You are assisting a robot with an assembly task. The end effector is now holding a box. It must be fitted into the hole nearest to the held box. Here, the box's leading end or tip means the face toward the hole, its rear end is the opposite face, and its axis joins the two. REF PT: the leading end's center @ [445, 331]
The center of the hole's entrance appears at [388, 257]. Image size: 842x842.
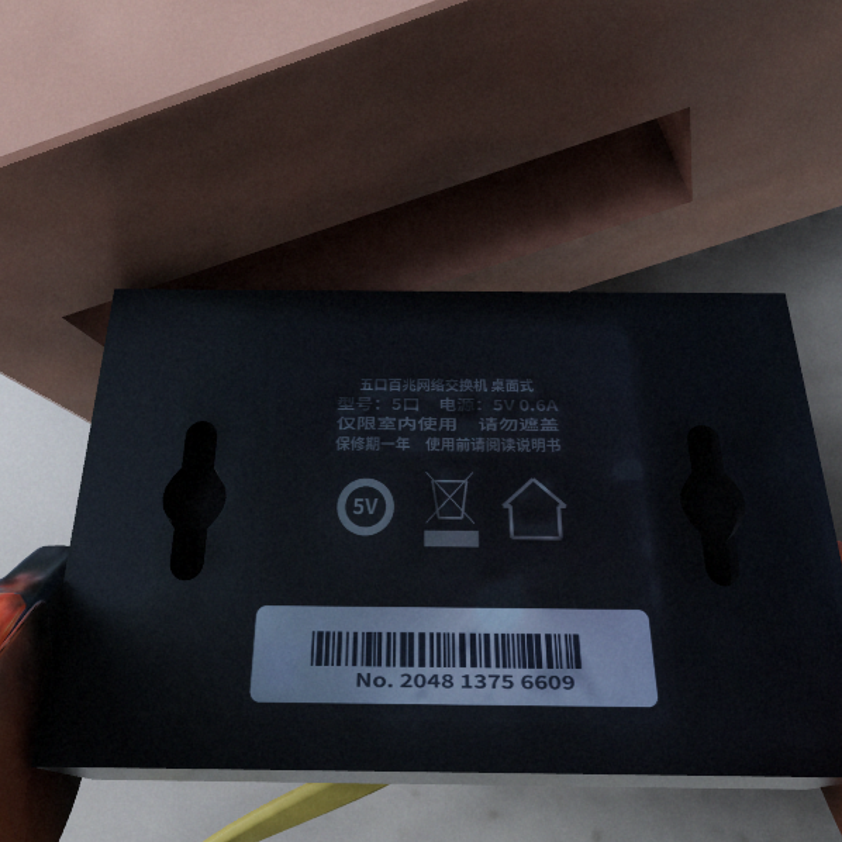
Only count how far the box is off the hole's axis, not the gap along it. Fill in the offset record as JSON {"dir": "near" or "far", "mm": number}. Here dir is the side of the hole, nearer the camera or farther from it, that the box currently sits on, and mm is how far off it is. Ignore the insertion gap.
{"dir": "far", "mm": 4.0}
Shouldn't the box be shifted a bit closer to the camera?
Yes
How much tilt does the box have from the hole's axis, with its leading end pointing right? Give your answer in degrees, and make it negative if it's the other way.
13
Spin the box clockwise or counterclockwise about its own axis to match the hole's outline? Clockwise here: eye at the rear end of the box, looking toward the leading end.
Counterclockwise
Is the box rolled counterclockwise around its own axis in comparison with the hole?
No
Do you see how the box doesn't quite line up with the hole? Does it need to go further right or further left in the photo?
It needs to go further left.
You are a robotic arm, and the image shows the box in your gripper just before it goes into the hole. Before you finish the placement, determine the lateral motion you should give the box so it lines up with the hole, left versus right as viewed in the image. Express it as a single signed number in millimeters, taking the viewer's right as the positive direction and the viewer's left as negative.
-4.9 mm
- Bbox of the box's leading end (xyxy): [114, 289, 785, 368]
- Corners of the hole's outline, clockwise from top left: [61, 317], [690, 106], [692, 201], [147, 377]
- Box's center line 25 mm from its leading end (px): [447, 521]
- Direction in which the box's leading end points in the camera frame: [0.01, -0.86, 0.52]
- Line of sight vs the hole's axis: 61°
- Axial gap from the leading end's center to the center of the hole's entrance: 10.7 mm
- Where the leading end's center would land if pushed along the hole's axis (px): [426, 261]
